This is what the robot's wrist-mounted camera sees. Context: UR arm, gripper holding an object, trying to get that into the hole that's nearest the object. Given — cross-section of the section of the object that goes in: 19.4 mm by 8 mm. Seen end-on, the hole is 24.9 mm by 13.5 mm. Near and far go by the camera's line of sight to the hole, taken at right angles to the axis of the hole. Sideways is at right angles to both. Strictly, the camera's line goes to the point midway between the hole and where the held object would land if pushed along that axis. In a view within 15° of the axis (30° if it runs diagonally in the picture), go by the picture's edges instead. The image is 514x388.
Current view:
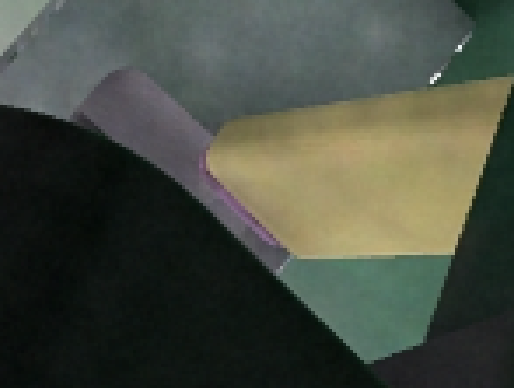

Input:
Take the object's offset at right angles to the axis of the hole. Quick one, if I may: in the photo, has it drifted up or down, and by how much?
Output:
Down, 6.5 mm
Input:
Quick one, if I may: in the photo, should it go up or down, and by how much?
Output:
Up, 6.5 mm
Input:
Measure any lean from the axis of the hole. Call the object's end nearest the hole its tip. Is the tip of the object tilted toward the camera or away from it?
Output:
toward
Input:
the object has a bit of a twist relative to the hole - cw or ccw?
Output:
ccw
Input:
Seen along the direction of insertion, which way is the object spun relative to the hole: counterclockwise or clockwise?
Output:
It's spun counterclockwise.
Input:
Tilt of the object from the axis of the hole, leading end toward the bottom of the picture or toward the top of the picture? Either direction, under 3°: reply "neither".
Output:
Up
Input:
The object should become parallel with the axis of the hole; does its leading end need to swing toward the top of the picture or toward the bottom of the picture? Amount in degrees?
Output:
9° down
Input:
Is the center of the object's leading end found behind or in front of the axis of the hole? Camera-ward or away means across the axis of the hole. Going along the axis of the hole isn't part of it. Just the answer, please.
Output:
Behind
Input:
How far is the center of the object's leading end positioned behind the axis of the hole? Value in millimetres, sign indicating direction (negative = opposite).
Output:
6.7
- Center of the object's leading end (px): (242, 192)
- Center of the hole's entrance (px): (165, 165)
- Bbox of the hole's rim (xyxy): [66, 68, 261, 261]
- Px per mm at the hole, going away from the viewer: 7.9
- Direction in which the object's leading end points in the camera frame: [-0.55, 0.02, 0.83]
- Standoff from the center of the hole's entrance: 3.0 mm
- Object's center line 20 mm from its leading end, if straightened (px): (299, 171)
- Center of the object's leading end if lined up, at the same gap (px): (172, 161)
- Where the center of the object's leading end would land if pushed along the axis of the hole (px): (234, 194)
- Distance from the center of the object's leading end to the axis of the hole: 9.3 mm
